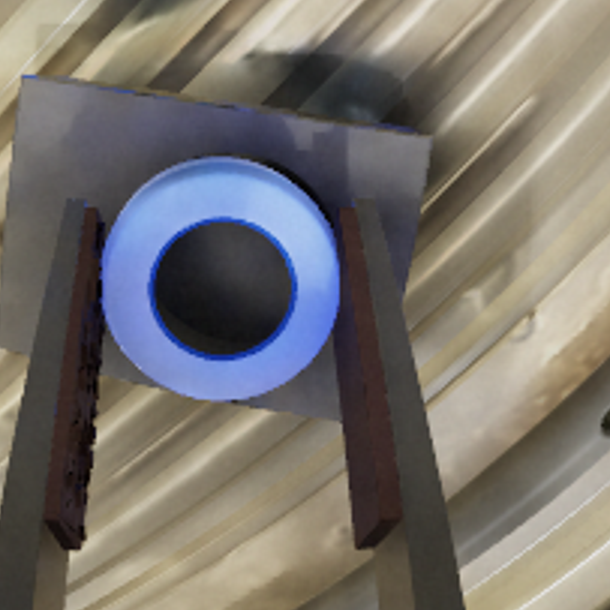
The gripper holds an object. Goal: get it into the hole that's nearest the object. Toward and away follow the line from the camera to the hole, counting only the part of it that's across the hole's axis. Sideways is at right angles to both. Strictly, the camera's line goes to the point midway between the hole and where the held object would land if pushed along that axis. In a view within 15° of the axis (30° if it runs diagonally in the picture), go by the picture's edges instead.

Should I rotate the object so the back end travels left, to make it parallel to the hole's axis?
yes
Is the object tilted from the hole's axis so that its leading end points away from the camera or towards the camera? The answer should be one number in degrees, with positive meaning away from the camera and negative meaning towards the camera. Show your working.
Leading end at (219, 269)
20 mm back along its center line: (222, 289)
If it were straight, that would be at (201, 300)
The difference has a component of 18.8 px towards the camera
At about 5.62 px/mm, that's 18.8 / 5.62 = 3.3 mm
Its back end leans asin(3.3 / 20) = 9° that way, so its leading end points away from the camera
So: 9
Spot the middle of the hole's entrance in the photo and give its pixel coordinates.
(230, 261)
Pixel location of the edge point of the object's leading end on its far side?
(165, 364)
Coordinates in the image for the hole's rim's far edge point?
(179, 347)
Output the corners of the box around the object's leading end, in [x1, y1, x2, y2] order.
[106, 157, 330, 376]
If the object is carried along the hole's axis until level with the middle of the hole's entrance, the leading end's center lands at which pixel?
(224, 260)
